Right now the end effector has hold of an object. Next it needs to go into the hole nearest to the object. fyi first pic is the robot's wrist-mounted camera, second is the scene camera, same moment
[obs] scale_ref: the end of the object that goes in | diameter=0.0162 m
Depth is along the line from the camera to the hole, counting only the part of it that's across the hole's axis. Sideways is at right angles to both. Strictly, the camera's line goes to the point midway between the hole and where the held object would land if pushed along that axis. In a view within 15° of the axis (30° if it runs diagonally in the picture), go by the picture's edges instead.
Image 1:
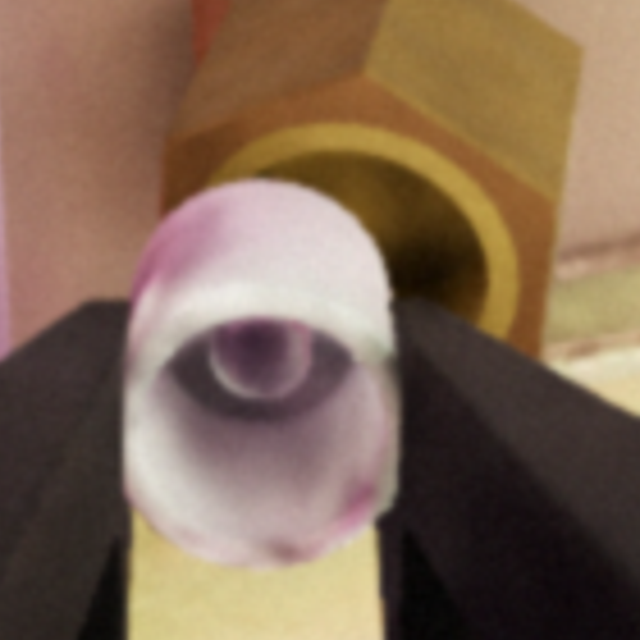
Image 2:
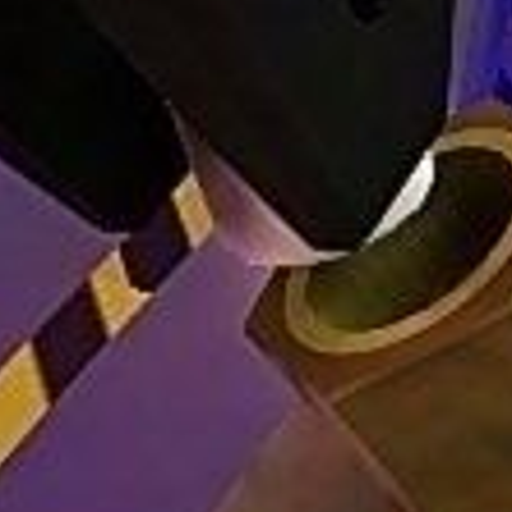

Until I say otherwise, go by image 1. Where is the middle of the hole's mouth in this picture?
(350, 269)
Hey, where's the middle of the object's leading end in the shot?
(259, 298)
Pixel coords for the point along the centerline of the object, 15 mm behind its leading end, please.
(261, 411)
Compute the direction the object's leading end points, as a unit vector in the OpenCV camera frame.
[-0.02, -0.21, 0.98]
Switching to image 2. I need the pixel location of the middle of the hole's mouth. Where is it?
(410, 237)
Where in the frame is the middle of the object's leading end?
(325, 202)
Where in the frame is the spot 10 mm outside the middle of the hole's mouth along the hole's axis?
(334, 137)
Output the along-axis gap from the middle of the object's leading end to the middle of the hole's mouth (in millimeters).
4.4 mm
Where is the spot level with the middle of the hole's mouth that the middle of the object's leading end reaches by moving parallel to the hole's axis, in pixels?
(358, 243)
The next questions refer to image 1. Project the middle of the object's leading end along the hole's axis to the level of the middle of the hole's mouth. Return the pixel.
(274, 258)
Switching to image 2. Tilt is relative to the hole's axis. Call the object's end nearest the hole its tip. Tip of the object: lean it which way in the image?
Right
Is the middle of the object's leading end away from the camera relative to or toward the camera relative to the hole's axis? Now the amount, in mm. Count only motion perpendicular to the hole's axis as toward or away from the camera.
away, 3.8 mm
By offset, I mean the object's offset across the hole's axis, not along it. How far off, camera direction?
3.8 mm too far from the camera.
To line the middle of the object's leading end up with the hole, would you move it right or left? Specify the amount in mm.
right, 3.2 mm
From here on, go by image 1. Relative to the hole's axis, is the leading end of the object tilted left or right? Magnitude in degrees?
left, 9.0 deg
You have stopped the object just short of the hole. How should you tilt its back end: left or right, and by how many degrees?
Left, 9.0°
